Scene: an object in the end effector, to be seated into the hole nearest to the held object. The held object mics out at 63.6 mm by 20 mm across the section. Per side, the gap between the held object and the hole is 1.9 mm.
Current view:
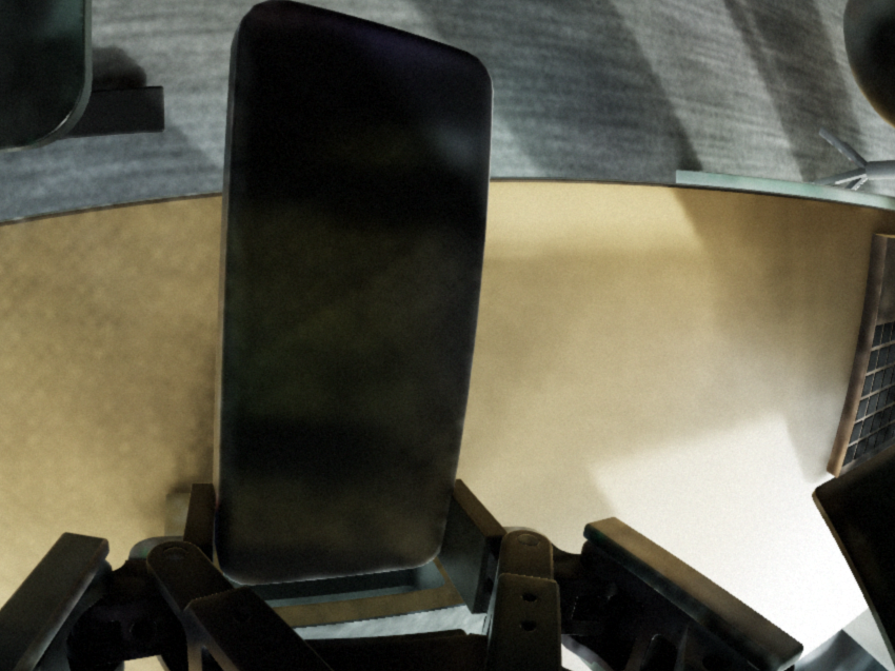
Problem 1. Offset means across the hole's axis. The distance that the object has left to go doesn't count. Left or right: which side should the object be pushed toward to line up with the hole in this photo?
right

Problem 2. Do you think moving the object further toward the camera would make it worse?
Yes

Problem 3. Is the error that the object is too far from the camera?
No
